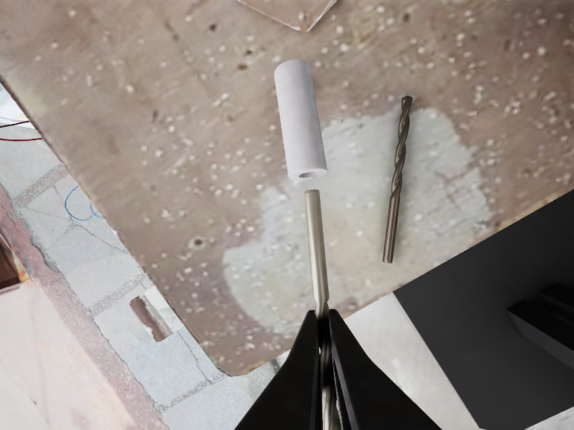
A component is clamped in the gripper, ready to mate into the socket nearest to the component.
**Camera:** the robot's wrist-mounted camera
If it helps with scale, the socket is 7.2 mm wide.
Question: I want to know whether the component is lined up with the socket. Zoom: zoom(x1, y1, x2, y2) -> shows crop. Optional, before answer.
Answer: zoom(250, 120, 380, 250)
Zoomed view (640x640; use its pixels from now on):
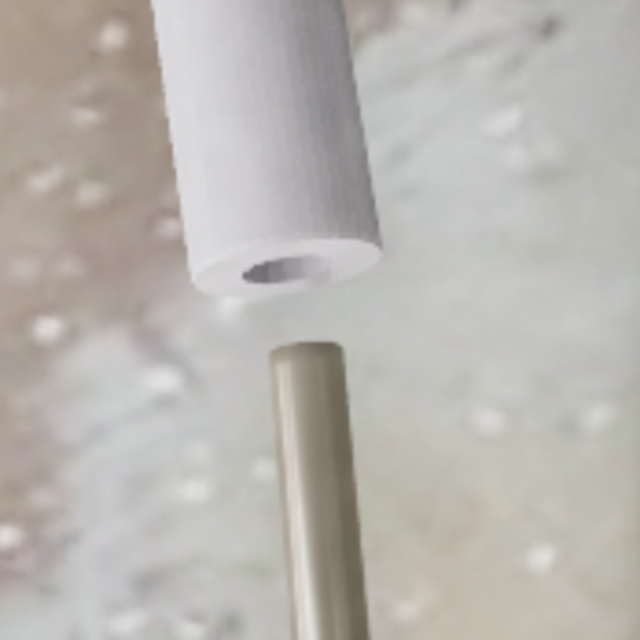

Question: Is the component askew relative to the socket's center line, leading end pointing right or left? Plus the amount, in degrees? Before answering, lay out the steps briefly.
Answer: Leading end at (305, 351)
20 mm back along its center line: (327, 596)
If it were straight, that would be at (342, 595)
The difference has a component of 15.2 px left
At about 12.69 px/mm, that's 15.2 / 12.69 = 1.2 mm
Its rear end leans asin(1.2 / 20) = 3° that way, so its leading end points right
Final answer: Right, 3 deg

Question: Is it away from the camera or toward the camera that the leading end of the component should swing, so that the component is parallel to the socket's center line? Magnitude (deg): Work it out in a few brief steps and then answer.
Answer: If it were straight, the component would be seen about 78° from end-on
It's seen about 76° from end-on
Its rear end leans 78 - 76 = 2° toward the camera, so its leading end points away from the camera
Final answer: Toward, 2 deg

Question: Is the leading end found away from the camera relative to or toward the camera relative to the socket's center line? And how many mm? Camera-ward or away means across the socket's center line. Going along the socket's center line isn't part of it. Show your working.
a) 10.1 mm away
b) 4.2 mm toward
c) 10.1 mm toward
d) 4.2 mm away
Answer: Leading end at (305, 351), socket at (287, 269)
Gap along the axis ≈ 5.8 mm
Pushed straight in, it lands at (295, 282)
Its miss has a component of 13.6 px away from the camera
Scale that way ≈ 3.26 px/mm
Offset = 13.6 / 3.26 = 4.2 mm
Final answer: d
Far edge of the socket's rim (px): (289, 281)
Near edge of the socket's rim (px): (285, 257)
